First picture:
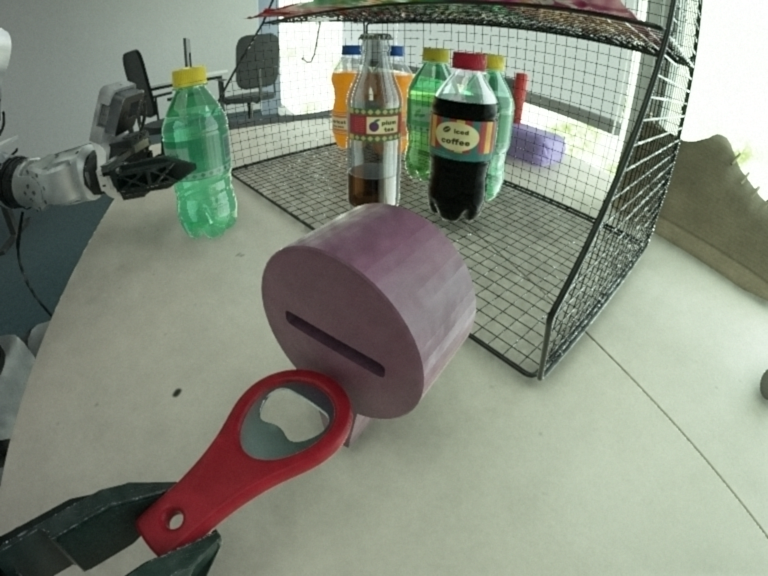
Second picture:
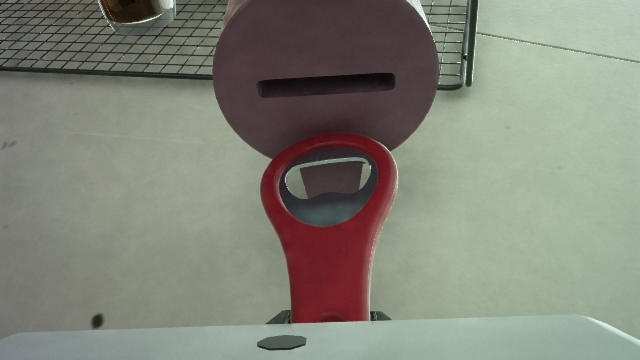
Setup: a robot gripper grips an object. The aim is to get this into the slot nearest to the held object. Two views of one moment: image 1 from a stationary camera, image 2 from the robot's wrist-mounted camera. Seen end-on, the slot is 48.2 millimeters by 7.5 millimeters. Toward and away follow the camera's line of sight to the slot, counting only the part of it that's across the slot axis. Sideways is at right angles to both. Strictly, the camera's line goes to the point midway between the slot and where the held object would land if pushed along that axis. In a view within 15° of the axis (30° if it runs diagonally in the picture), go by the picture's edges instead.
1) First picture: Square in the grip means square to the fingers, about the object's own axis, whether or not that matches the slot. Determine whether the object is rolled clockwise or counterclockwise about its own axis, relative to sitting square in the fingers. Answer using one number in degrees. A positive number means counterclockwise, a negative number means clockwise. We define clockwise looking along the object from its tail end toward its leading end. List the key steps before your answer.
Across its leading end, its midline runs from [315, 371] to [345, 387]
Square in the fingers, that would run from [315, 369] to [345, 389]
So it's rolled about 6° counterclockwise
So: 6
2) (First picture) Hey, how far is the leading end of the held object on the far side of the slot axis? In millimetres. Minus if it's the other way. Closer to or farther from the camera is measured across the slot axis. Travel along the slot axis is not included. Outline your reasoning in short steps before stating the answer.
The first picture: leading end at [330, 379], slot at [331, 342]
The second picture: leading end at [327, 136], slot at [325, 85]
Let g be the gap along the axis, d the offset away from the first picture's camera, and s the offset downward in the first picture
s ≈ 10.3 mm
In the first picture it looks 10.4 mm out along the axis: 0.85 g + 0.53 d - 0.02 s = 10.4
In the second picture it looks -0.2 mm across the axis (right is positive): -0.49 d + 0.87 s = -0.2
Solving: g = 0.8 mm, d = 18.7 mm
So: 18.7
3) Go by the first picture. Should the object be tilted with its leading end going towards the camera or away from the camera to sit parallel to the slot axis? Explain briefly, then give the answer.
If it were straight, the object would be seen about 62° from end-on
It's seen about 64° from end-on
Its tail end leans 64 - 62 = 2° away from the camera, so its leading end points towards the camera
So: Away
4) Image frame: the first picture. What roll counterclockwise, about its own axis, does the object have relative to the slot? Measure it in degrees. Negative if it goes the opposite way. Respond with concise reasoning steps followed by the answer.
Across its leading end, its midline runs from [315, 371] to [345, 387]
Matched to the slot, that would run from [315, 369] to [345, 389]
So it's rolled about 6° counterclockwise
So: 6
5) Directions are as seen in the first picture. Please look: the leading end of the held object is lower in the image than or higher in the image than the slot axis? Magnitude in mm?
Lower, 10.3 mm
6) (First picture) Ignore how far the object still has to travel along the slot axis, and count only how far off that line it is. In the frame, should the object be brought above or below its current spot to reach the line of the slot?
Above
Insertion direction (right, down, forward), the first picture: [0.55, -0.48, 0.68]
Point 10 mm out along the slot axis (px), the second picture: [326, 101]
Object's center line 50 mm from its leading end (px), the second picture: [329, 238]
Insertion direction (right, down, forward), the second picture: [-0.01, -0.66, 0.75]
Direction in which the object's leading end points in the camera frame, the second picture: [0.00, -0.68, 0.73]
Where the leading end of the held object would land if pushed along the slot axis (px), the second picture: [327, 135]
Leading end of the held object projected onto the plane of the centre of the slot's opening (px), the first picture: [331, 378]
